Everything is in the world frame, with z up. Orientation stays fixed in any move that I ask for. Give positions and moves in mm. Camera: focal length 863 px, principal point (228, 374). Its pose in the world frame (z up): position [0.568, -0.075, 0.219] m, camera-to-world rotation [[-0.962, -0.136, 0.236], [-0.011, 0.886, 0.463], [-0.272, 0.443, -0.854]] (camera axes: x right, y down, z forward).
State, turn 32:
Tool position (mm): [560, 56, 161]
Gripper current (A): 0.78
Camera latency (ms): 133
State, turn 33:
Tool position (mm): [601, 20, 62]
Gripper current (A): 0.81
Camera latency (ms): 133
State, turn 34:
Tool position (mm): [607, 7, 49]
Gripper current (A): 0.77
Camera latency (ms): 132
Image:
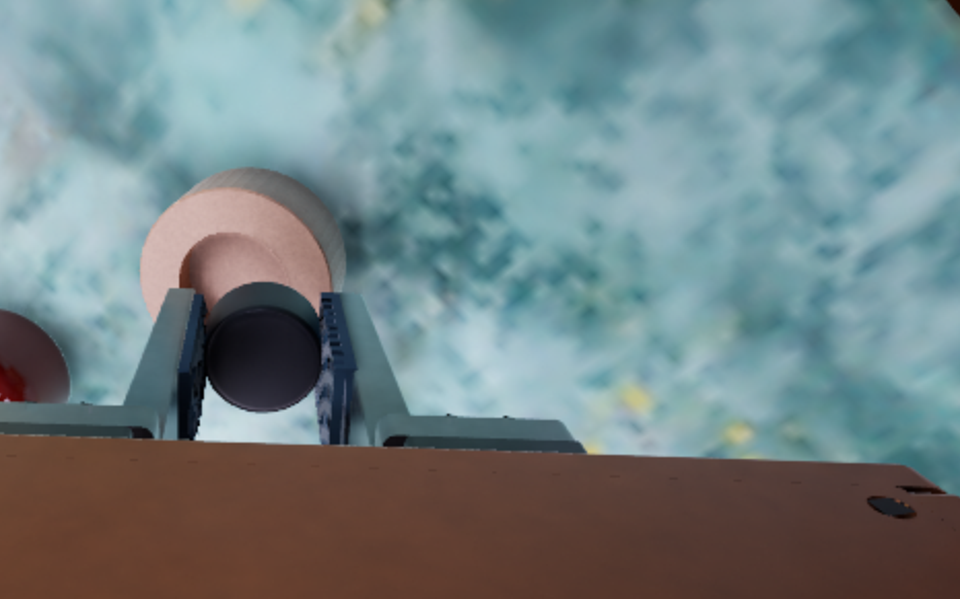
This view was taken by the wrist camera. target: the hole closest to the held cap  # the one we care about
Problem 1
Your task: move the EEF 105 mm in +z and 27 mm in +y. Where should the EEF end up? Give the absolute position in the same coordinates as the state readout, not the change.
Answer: [607, 34, 154]
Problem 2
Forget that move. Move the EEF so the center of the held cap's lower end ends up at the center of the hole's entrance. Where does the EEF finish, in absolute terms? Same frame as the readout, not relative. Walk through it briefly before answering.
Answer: Now at [607, 7, 49]
Move by [15, 1, -28]
x: 607 + 15 = 622
y: 7 + 1 = 8
z: 49 - 28 = 21
Final answer: [622, 8, 21]
